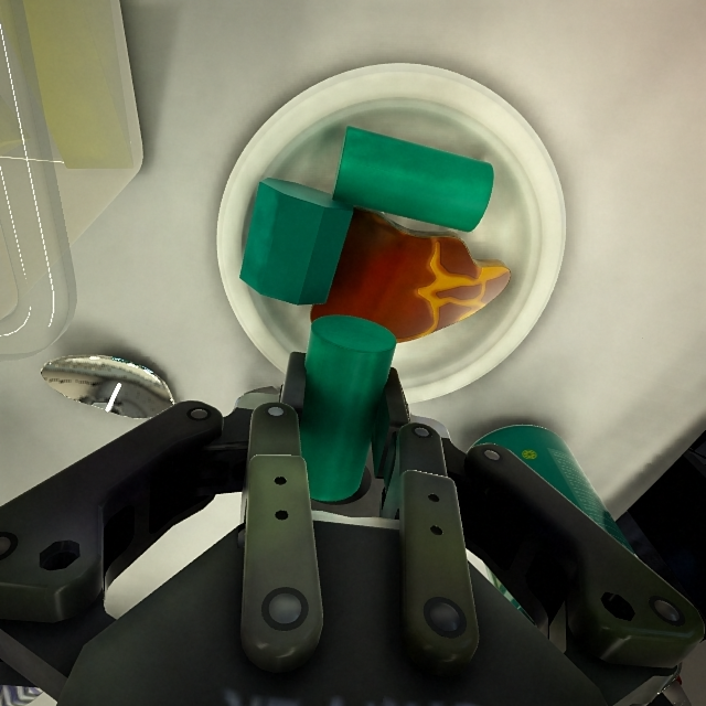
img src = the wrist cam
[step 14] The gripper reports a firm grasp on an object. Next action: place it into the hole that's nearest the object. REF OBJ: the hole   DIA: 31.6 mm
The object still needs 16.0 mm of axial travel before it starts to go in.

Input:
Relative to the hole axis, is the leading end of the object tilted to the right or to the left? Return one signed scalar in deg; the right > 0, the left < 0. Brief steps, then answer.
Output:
Leading end at (323, 474)
50 mm back along its center line: (348, 357)
If it were straight, that would be at (332, 359)
The difference has a component of 16.0 px to the right
At about 3.04 px/mm, that's 16.0 / 3.04 = 5.3 mm
Its rear end leans asin(5.3 / 50) = 6° that way, so its leading end points to the left
Answer: -6
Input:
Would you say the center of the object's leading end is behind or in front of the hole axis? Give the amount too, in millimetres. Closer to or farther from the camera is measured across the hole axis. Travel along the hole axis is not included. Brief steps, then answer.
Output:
Leading end at (323, 474), hole at (334, 476)
Gap along the axis ≈ 16.0 mm
Pushed straight in, it lands at (321, 505)
Its miss has a component of 29.7 px toward the viewer
Scale that way ≈ 1.8 px/mm
Offset = 29.7 / 1.8 = 16.5 mm
Answer: In front, 16.5 mm
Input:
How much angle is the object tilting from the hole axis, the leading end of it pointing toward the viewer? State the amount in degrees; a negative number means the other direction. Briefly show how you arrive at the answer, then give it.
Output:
If it were straight, the object would be seen about 47° from end-on
It's seen about 50° from end-on
Its rear end leans 50 - 47 = 3° away from the viewer, so its leading end points toward the viewer
Answer: 3
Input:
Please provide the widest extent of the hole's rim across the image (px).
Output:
75 px
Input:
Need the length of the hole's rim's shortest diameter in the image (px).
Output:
53 px
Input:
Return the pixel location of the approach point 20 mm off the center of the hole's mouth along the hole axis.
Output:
(337, 439)
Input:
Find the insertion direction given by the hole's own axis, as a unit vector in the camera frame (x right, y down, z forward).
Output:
[-0.09, 0.88, 0.47]
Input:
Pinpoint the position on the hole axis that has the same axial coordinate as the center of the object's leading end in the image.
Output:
(337, 447)
